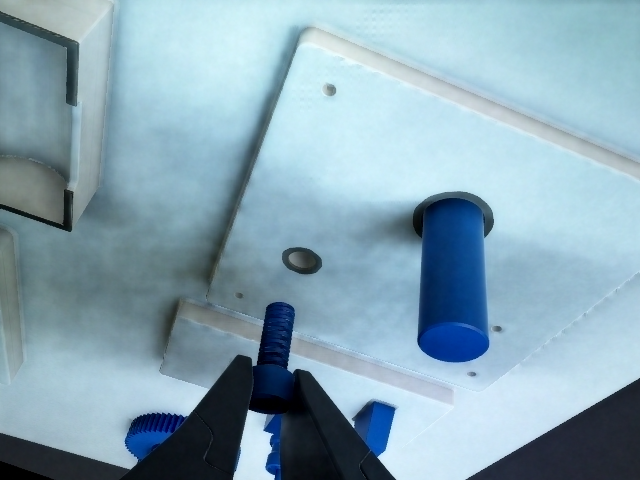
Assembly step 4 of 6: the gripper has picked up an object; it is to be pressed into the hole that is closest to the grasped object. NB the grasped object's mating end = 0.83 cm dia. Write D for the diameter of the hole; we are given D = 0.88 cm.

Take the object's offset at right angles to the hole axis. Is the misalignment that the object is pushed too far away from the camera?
No

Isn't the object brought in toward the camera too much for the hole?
Yes

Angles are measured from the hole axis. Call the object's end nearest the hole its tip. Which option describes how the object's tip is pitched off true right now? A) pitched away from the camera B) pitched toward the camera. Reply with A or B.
B

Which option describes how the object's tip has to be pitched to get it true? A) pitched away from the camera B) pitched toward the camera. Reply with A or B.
A

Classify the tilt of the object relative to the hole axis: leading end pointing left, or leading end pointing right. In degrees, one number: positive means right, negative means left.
-4

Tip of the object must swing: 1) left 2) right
2

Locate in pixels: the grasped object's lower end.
(280, 310)

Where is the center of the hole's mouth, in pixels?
(301, 260)

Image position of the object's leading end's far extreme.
(279, 317)

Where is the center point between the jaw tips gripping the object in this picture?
(273, 372)

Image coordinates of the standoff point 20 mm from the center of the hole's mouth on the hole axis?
(289, 312)

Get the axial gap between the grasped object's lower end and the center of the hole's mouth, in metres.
0.0226

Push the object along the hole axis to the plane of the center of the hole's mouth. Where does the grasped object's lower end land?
(295, 250)
